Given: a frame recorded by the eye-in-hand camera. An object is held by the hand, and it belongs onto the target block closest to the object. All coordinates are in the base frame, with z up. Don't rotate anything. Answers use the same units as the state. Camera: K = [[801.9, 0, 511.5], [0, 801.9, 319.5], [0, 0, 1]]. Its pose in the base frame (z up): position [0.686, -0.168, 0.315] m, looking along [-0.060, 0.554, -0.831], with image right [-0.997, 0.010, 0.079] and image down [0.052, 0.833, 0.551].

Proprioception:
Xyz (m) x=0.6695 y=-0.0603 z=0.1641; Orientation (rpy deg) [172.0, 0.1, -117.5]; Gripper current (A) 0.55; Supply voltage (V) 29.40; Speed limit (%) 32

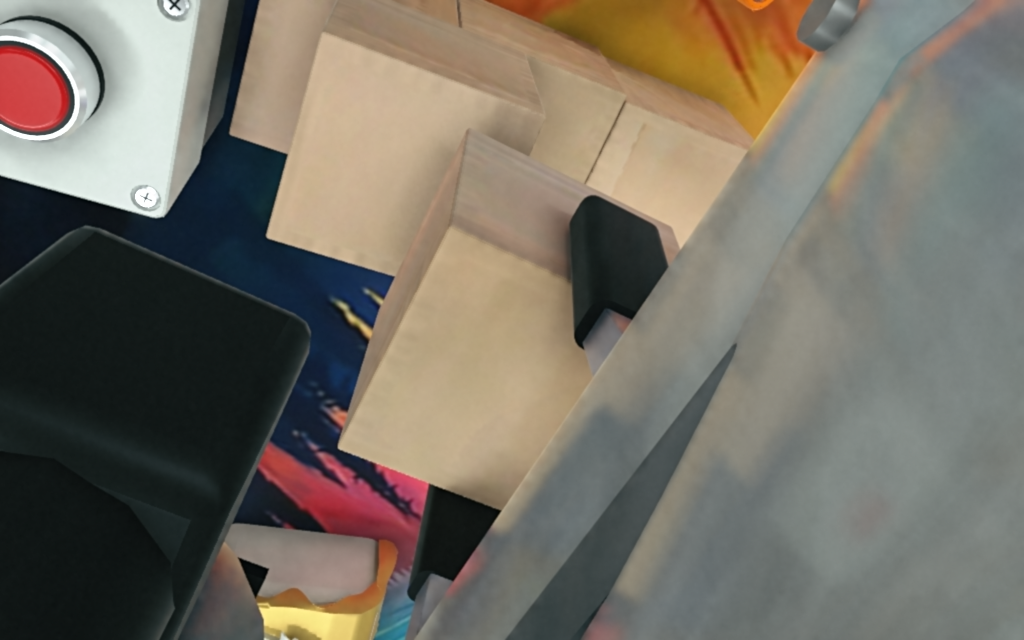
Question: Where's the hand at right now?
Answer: x=0.6695 y=-0.0603 z=0.1641

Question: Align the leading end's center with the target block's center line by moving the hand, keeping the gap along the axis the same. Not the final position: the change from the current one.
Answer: x=-0.0136 y=-0.0031 z=0.0000

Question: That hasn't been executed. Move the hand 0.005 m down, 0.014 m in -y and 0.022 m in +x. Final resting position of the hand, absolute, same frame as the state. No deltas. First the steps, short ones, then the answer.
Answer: Now at x=0.6695 y=-0.0603 z=0.1641
Move by x=0.0220 y=-0.0140 z=-0.0050
x: 0.6695 + 0.0220 = 0.6915
y: -0.0603 - 0.0140 = -0.0743
z: 0.1641 - 0.0050 = 0.1591
Answer: x=0.6915 y=-0.0743 z=0.1591
